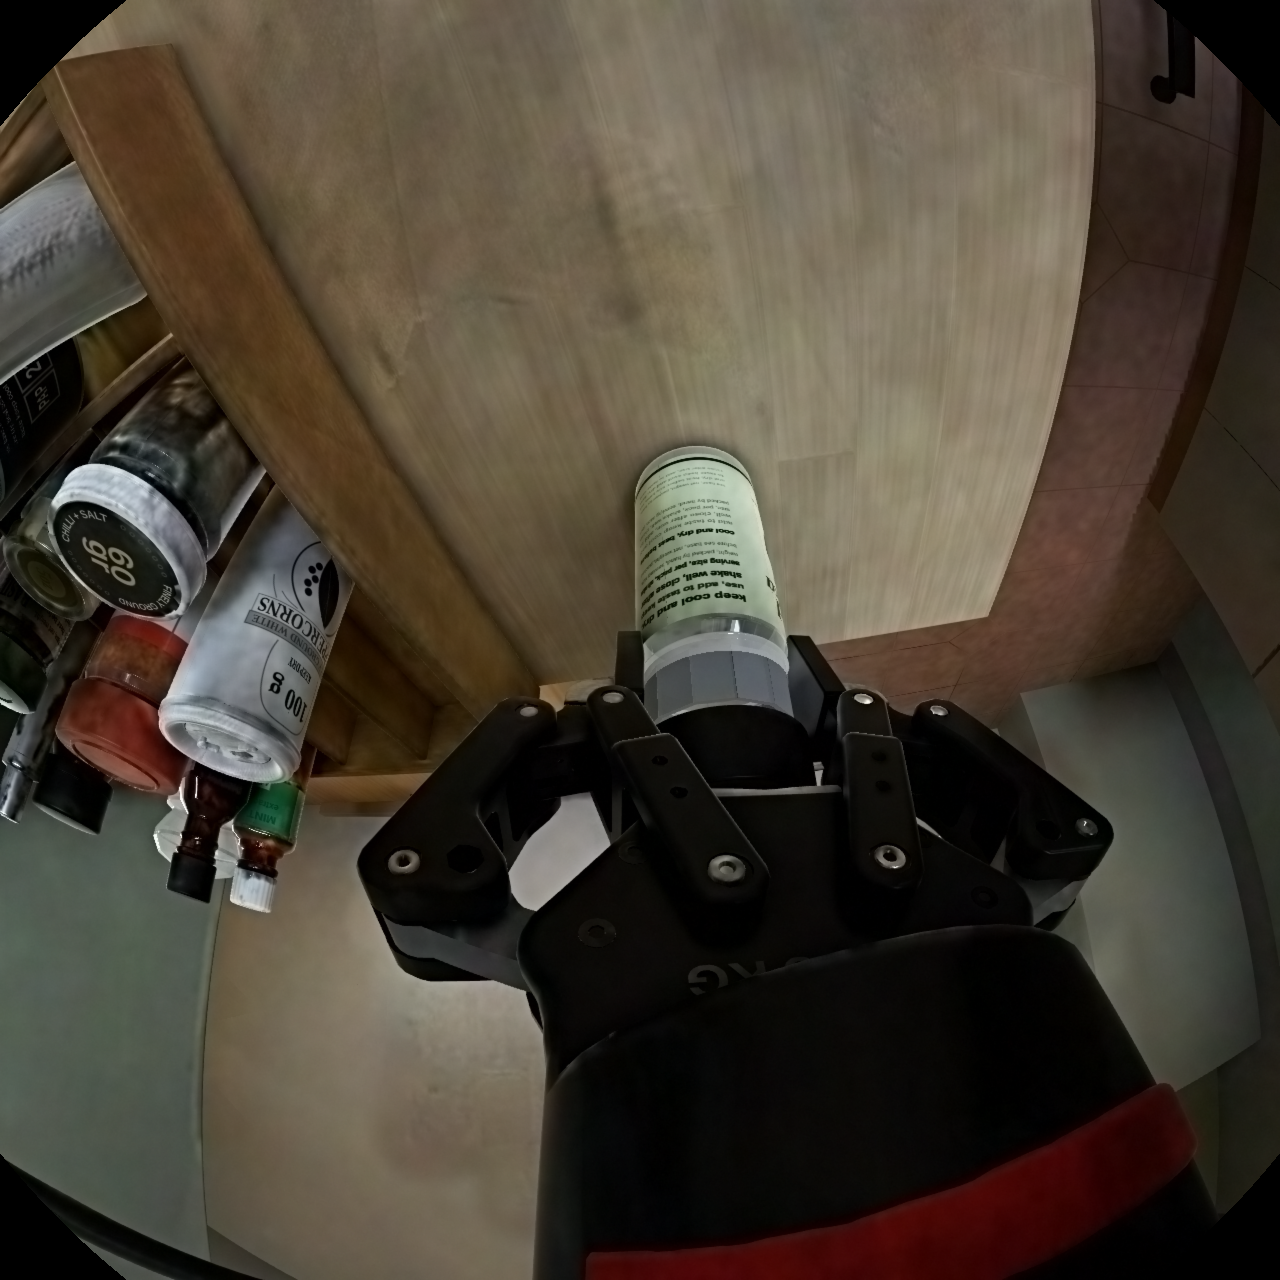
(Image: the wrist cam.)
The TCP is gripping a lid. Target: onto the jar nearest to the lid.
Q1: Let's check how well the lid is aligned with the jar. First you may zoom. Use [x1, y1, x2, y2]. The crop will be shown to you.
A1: [540, 540, 870, 870]
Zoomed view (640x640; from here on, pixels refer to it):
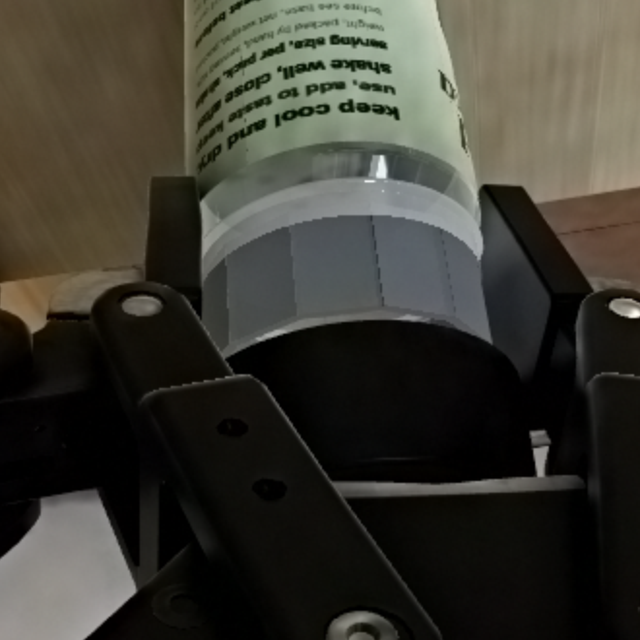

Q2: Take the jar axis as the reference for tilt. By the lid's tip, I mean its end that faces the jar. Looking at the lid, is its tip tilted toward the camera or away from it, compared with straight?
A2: away

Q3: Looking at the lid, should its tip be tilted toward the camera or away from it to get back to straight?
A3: toward

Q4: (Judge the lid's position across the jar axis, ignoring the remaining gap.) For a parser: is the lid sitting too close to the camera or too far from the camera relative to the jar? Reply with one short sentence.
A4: It is too close to the camera.

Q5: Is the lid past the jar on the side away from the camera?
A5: No

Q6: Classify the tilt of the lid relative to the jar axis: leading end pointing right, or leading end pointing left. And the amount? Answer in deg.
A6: 0 degrees

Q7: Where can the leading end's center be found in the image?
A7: (351, 414)

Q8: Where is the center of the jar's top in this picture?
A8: (349, 379)

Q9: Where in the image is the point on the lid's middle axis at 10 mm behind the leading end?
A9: (357, 477)

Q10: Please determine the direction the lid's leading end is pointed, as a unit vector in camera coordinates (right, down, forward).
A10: [-0.01, -0.76, 0.65]

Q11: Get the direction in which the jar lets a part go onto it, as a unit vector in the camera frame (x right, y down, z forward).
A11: [-0.02, -0.81, 0.59]

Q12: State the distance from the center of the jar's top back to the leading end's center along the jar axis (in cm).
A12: 0.6 cm

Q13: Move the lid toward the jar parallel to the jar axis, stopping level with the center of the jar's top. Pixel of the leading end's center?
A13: (347, 373)
